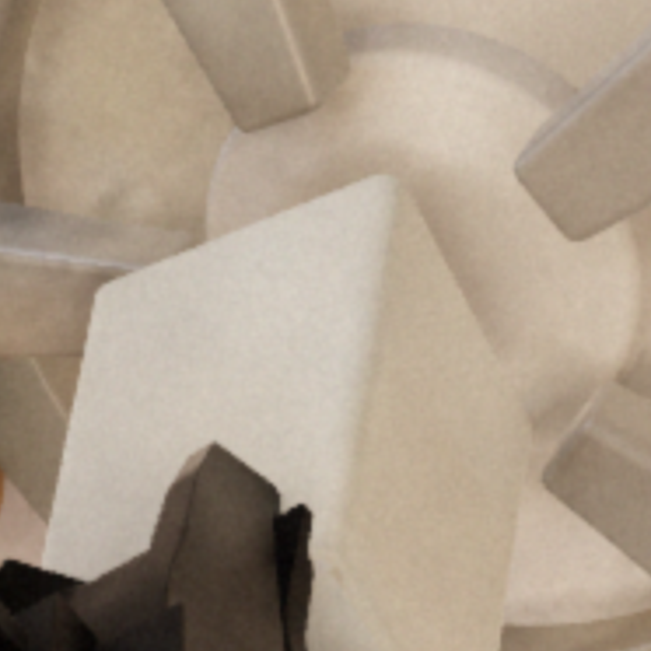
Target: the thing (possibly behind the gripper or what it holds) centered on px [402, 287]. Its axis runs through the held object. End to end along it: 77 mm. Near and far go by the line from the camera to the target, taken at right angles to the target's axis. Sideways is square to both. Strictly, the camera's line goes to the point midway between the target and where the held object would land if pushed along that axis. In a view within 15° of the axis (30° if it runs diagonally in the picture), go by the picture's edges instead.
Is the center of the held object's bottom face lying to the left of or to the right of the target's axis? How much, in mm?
left, 3 mm
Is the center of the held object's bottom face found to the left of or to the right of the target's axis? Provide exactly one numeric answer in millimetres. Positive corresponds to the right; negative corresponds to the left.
-3
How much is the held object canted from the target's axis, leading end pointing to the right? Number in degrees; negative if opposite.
-15
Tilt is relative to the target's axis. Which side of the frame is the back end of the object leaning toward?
Right
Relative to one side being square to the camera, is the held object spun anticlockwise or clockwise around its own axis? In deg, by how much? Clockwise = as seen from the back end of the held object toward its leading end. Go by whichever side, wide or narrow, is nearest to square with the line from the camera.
anticlockwise, 35°
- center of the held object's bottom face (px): [315, 363]
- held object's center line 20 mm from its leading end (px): [294, 483]
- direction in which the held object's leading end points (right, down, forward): [0.14, -0.65, 0.75]
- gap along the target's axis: 19 mm
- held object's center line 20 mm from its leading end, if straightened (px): [237, 467]
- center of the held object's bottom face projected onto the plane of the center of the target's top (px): [379, 277]
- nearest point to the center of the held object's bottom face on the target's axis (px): [339, 374]
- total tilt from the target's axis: 16°
